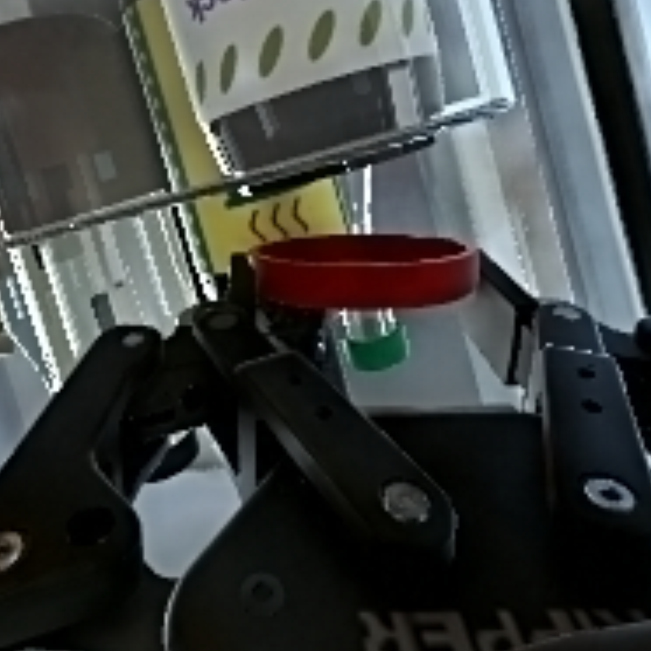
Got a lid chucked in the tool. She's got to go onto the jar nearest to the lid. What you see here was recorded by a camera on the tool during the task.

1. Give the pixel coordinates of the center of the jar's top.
(337, 168)
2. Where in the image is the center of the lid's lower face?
(358, 246)
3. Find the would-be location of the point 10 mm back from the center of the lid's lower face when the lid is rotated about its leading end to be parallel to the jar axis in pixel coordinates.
(366, 279)
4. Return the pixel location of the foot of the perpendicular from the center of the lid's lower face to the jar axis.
(358, 246)
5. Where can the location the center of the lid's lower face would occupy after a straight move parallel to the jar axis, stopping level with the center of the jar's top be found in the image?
(337, 168)
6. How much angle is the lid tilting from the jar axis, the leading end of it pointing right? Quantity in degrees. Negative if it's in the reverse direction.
13
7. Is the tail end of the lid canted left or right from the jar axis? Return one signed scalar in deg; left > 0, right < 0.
13
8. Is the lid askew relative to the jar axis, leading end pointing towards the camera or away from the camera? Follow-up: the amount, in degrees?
4 degrees away
